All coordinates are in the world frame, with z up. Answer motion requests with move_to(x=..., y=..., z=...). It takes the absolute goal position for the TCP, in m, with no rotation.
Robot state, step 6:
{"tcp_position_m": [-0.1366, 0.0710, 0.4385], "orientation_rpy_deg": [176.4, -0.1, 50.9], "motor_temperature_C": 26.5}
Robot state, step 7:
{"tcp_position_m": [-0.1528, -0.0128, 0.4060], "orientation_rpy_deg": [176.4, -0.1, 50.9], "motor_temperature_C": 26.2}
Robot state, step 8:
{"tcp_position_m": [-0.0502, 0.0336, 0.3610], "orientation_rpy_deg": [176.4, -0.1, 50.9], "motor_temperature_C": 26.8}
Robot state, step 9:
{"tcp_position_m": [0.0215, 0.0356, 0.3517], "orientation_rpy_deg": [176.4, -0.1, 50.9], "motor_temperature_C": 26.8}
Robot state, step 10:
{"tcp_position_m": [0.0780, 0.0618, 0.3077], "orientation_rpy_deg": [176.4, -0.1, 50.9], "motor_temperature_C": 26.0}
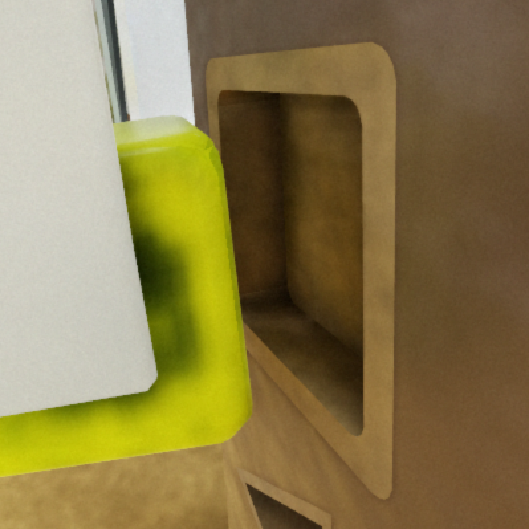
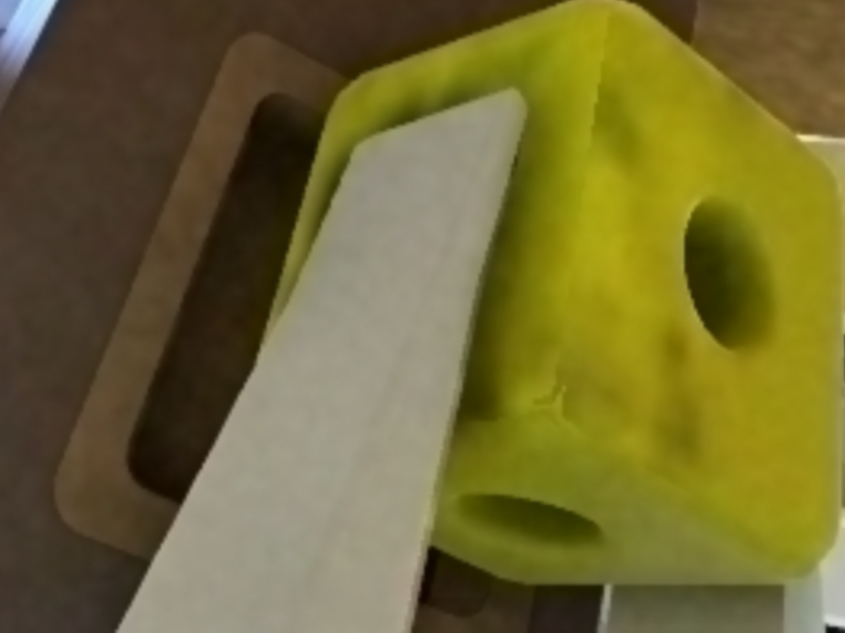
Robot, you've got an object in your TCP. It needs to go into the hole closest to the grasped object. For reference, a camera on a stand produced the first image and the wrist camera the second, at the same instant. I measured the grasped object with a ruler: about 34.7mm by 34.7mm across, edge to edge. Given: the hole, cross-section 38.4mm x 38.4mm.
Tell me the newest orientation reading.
[176.4, -0.1, 50.9]

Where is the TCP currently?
[0.0780, 0.0618, 0.3077]
